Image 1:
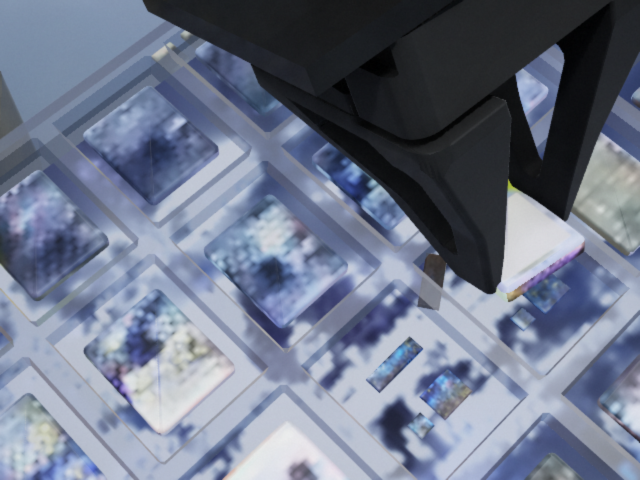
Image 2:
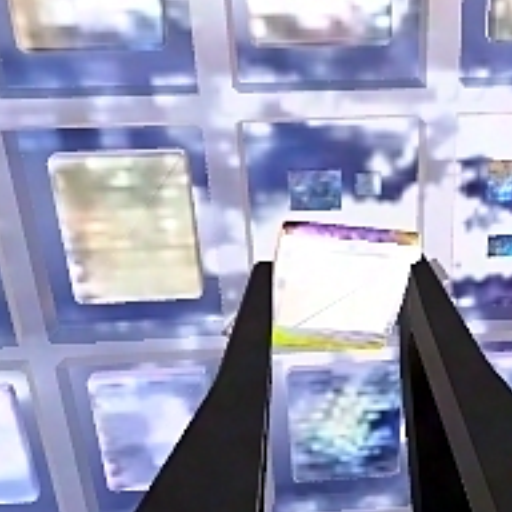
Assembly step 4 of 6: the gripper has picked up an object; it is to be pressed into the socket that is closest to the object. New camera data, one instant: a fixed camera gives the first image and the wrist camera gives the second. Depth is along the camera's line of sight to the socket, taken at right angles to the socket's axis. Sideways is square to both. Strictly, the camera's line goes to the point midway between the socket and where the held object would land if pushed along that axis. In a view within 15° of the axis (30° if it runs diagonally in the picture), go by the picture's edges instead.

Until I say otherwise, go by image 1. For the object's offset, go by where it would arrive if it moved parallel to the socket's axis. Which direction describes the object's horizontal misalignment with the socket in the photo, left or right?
Left
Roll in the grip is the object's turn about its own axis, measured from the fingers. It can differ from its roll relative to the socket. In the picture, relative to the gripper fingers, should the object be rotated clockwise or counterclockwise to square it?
It should be rotated counterclockwise.
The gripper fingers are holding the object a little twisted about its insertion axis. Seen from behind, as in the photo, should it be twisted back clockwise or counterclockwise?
Counterclockwise
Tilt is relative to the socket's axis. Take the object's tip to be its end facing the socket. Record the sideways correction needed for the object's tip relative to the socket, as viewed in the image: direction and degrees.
Left, 21°
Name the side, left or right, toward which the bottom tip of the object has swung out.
right
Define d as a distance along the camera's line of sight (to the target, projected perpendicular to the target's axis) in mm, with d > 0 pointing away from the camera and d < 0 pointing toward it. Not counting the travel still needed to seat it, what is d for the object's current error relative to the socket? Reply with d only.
3
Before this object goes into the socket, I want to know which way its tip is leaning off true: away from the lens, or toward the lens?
Toward the lens
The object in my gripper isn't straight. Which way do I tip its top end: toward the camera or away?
Toward the camera.
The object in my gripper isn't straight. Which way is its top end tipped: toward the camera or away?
Away from the camera.
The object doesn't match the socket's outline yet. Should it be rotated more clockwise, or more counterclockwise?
It should be rotated more counterclockwise.
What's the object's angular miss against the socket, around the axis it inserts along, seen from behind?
11 degrees clockwise
